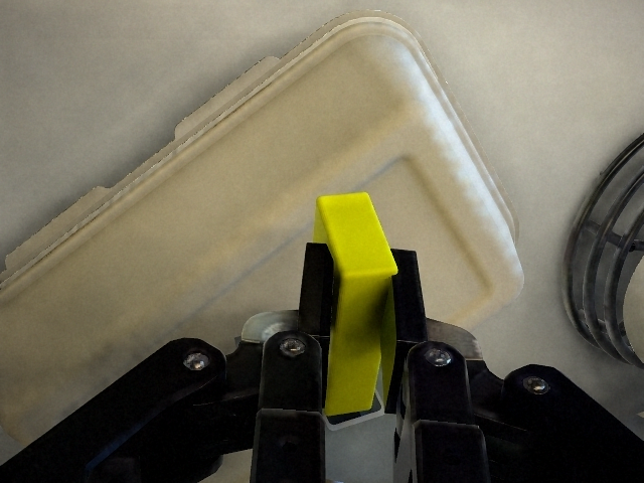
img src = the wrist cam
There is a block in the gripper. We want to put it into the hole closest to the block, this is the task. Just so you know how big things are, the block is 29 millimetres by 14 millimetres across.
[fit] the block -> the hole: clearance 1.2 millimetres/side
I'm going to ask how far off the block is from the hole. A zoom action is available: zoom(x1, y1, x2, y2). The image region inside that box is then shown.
zoom(210, 160, 530, 480)
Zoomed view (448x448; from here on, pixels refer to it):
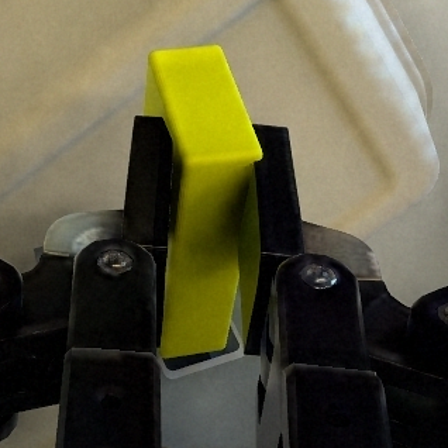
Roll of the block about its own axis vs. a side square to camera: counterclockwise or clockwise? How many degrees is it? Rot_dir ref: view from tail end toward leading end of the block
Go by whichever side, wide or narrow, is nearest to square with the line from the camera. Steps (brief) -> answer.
Across its leading end, its midline runs from x=144, y=303 to x=209, y=294
Square to the camera, that would run from x=144, y=294 to x=209, y=303
So it's rolled about 19° counterclockwise
So: Counterclockwise, 19°
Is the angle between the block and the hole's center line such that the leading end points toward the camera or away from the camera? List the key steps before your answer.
If it were straight, the block would be seen about 33° from end-on
It's seen about 37° from end-on
Its tail end leans 37 - 33 = 4° away from the camera, so its leading end points toward the camera
So: Toward
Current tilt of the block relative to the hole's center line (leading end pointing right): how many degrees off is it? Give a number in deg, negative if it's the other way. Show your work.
Leading end at x=177, y=299
50 mm back along its center line: x=199, y=132
If it were straight, that would be at x=196, y=144
The difference has a component of 1.4 px right
At about 5.6 px/mm, that's 1.4 / 5.6 = 0.2 mm
Its tail end leans asin(0.2 / 50) = 0° that way
So: 0
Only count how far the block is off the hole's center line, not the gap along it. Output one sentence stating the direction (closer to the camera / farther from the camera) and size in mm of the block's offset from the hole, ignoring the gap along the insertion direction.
The block is 1.5 mm closer to the camera.
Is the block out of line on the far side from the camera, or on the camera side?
On the camera side, 1.5 mm.
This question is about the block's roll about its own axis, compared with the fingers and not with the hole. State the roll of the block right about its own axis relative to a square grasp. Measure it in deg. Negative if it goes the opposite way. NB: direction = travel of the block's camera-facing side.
15
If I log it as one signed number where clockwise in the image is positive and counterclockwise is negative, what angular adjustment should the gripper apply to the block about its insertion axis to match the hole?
-9°
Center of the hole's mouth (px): x=177, y=299
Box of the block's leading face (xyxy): [131, 242, 226, 361]
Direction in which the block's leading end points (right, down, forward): [-0.07, 0.72, 0.69]
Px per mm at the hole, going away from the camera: 4.0
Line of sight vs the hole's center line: 33°
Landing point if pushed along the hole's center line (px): x=176, y=304
